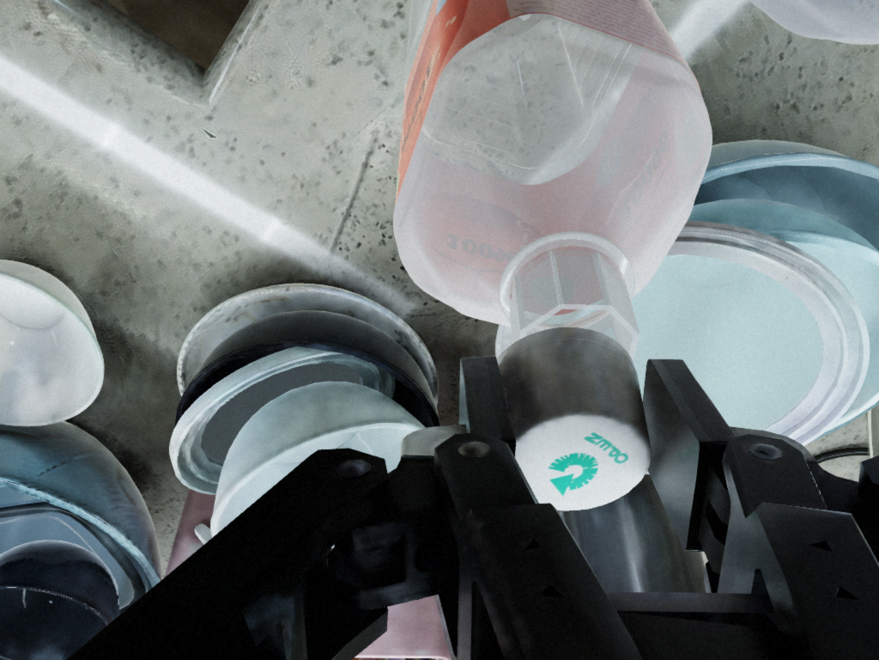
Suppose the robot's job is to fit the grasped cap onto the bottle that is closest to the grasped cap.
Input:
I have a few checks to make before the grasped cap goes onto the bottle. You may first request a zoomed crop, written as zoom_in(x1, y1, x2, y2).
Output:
zoom_in(420, 220, 730, 530)
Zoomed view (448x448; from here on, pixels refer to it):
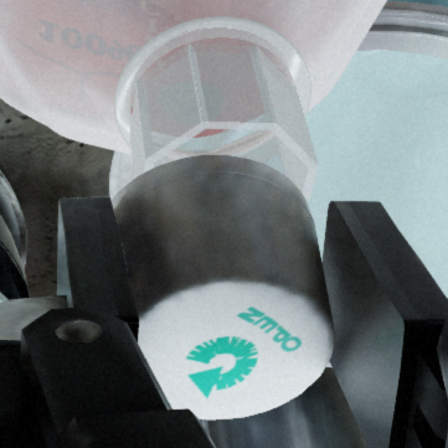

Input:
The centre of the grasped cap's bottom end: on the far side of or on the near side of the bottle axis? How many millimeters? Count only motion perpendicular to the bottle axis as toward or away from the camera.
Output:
far side, 4 mm

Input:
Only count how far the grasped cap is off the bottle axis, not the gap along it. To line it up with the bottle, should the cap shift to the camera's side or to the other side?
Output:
the camera's side

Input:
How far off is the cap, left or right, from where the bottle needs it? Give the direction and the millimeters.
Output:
5 mm left

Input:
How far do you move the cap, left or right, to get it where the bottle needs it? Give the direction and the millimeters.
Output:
5 mm right

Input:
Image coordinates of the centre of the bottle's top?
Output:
(226, 189)

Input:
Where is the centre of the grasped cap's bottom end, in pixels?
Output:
(202, 236)

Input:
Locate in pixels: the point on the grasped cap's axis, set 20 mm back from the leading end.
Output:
(219, 336)

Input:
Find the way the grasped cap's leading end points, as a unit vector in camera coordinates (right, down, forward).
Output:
[0.00, -0.64, 0.77]

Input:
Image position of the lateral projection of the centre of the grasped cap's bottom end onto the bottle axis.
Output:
(231, 214)

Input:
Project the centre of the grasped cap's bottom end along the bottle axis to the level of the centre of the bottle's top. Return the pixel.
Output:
(198, 211)

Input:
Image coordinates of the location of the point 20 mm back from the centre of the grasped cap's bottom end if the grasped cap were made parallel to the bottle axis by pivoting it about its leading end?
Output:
(219, 336)
